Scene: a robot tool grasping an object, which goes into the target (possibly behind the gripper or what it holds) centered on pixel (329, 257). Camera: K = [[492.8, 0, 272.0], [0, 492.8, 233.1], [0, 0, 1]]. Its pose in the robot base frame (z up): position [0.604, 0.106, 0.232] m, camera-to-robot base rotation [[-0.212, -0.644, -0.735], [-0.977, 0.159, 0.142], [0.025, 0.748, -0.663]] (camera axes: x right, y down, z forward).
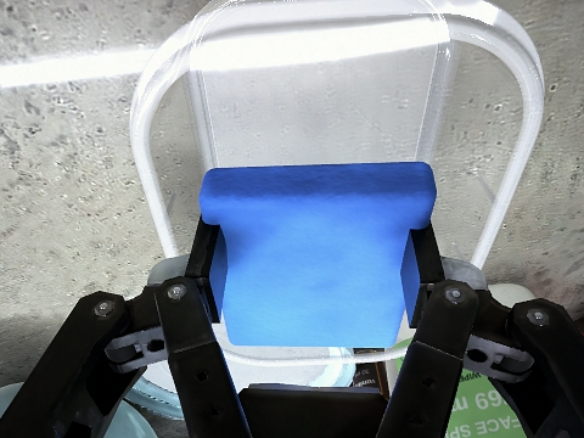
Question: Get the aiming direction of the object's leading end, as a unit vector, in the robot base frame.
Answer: [-0.03, -0.10, -0.99]
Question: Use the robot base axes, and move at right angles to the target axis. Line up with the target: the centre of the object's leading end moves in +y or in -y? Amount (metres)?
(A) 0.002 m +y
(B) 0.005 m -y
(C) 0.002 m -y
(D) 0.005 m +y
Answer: B
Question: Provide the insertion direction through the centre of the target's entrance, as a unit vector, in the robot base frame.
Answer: [0.00, 0.00, -1.00]
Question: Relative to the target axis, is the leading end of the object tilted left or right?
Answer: right
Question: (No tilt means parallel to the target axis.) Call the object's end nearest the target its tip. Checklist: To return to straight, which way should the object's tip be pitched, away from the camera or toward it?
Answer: The tip should be pitched 1.5° toward the camera.
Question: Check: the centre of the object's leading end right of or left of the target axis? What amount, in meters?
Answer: 0.006 m left
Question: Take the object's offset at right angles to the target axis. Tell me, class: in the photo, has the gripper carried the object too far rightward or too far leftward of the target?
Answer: It has carried it too far leftward.
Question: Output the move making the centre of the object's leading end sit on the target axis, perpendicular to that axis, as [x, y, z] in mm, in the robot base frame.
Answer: [-11.0, -5.4, 0.0]
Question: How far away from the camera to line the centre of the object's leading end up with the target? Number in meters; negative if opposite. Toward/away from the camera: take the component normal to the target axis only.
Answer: 0.011
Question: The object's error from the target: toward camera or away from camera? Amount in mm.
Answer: Toward camera, 11 mm.
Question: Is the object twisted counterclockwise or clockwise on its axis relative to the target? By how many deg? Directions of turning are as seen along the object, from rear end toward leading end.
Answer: 0.3 degrees clockwise
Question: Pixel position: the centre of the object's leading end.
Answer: [312, 251]
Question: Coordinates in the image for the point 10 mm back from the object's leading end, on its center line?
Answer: [311, 273]
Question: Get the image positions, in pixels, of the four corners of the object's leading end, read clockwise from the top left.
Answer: [205, 155], [427, 158], [389, 321], [234, 314]
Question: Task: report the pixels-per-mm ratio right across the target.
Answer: 2.5
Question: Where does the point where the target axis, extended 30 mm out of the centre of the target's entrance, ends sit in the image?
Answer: [337, 322]
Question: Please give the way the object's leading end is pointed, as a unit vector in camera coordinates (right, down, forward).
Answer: [0.08, -0.74, 0.67]
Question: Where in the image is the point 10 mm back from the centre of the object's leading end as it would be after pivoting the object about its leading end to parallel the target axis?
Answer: [314, 273]
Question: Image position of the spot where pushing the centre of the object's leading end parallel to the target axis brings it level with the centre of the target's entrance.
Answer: [311, 241]
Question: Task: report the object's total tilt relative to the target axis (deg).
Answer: 6.1
